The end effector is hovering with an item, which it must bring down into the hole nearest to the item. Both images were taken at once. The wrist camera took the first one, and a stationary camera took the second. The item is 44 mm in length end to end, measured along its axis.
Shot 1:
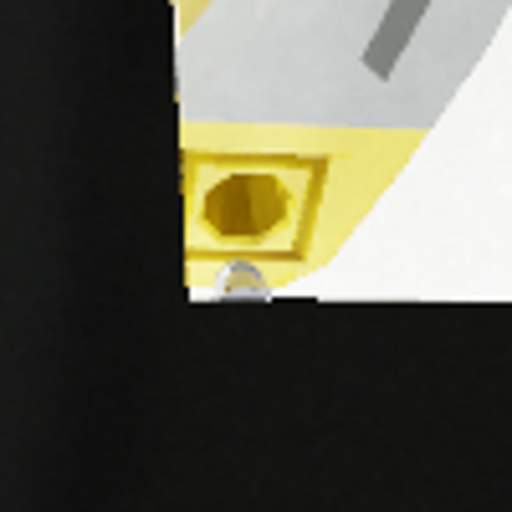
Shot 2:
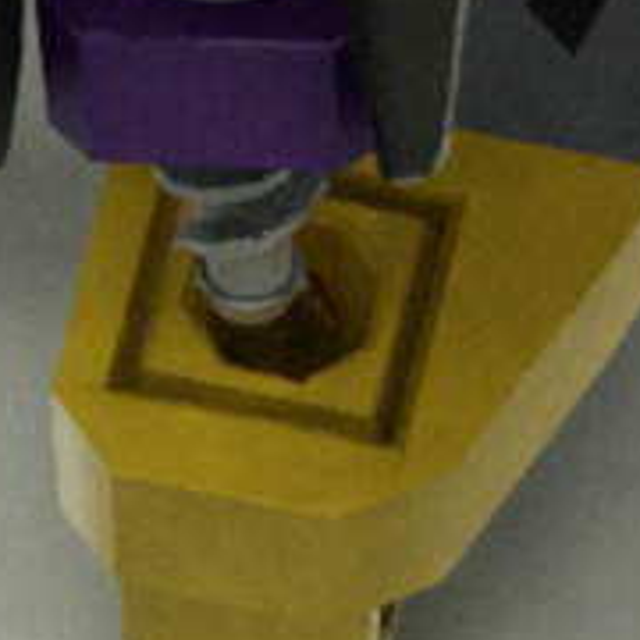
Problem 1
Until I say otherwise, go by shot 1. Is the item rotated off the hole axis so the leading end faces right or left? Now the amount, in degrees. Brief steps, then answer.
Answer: Leading end at (238,273)
10 mm back along its center line: (241,317)
If it were straight, that would be at (246,328)
The difference has a component of 3.3 px left
At about 7.69 px/mm, that's 3.3 / 7.69 = 0.4 mm
Its tail end leans asin(0.4 / 10) = 2° that way, so its leading end points right
So: 2 deg right

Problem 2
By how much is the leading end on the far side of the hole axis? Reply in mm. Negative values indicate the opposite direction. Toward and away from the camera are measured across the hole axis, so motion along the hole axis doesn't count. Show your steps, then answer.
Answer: Shot 1: leading end at (238,273), hole at (246,209)
Shot 2: leading end at (252,297), hole at (285,291)
Let g be the gap along the axis, d the offset away from shot 1's camera, and s the offset to the right in shot 1
s ≈ -2.4 mm
In shot 1 it looks 8.4 mm out along the axis: 0.68 g + 0.73 d + 0.01 s = 8.4
In shot 2 it looks -0.4 mm out along the axis: 0.51 g - 0.86 d + 0.04 s = -0.4
Solving: g = 7.3 mm, d = 4.7 mm
So: 4.7

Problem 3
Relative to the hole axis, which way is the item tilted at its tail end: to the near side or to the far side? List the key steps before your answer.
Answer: Leading end at (238,273)
10 mm back along its center line: (241,317)
If it were straight, that would be at (246,328)
The difference has a component of 10.5 px to the near side
At about 5.26 px/mm, that's 10.5 / 5.26 = 2.0 mm
Its tail end leans asin(2.0 / 10) = 12° that way, so its leading end points to the far side
So: near side

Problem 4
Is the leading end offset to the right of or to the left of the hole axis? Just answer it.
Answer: left
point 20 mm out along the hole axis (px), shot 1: (264,316)
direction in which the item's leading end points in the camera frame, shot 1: [-0.02, -0.45, 0.89]
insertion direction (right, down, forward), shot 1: [-0.09, -0.61, 0.79]
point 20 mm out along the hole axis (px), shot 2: (288,130)
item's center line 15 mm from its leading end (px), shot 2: (240,138)
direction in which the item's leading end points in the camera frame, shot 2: [0.07, 0.64, 0.77]
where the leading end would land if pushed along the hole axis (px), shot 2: (251,353)
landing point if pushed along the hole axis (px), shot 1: (233,236)

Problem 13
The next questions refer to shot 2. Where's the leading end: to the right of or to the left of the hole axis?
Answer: left
